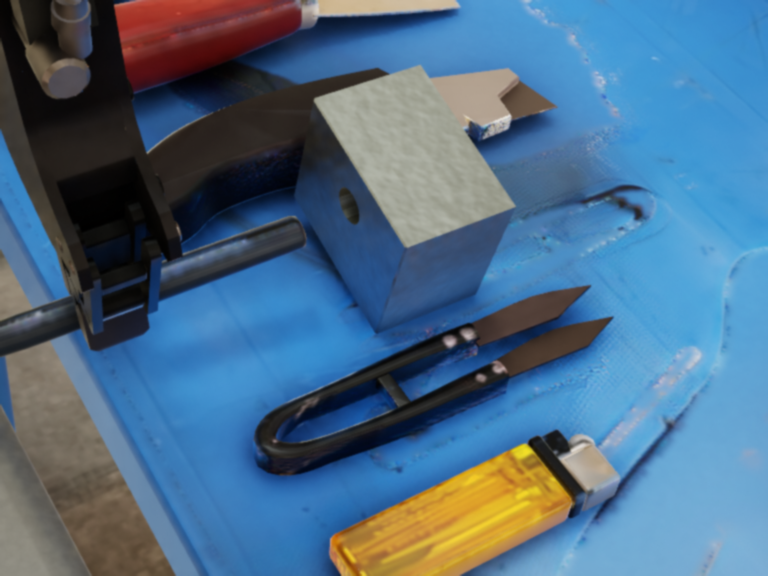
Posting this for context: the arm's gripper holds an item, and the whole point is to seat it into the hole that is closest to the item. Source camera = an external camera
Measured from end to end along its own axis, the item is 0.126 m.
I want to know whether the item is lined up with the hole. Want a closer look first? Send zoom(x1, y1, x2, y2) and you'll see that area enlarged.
zoom(180, 130, 390, 340)
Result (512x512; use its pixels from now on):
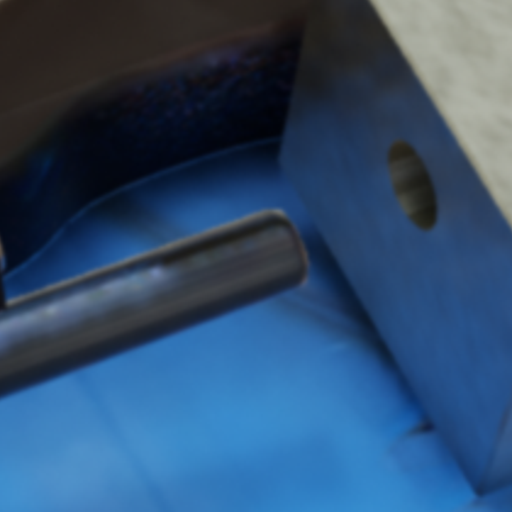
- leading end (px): (296, 245)
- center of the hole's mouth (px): (412, 186)
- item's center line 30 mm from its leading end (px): (69, 327)
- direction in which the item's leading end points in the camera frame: [0.90, -0.34, 0.26]
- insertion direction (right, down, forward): [0.86, -0.33, 0.38]
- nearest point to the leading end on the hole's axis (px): (311, 222)
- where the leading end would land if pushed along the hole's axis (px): (396, 209)

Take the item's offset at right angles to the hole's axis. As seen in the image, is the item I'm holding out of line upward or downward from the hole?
downward

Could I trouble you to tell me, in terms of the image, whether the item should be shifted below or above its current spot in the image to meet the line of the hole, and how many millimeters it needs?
Above, 2 mm

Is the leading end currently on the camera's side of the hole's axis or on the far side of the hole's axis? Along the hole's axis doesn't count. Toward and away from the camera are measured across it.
far side

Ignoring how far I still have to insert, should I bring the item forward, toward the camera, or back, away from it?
I should bring it forward.

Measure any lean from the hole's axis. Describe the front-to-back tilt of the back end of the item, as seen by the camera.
Leaning away from the camera

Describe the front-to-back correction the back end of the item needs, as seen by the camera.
Leaning toward the camera
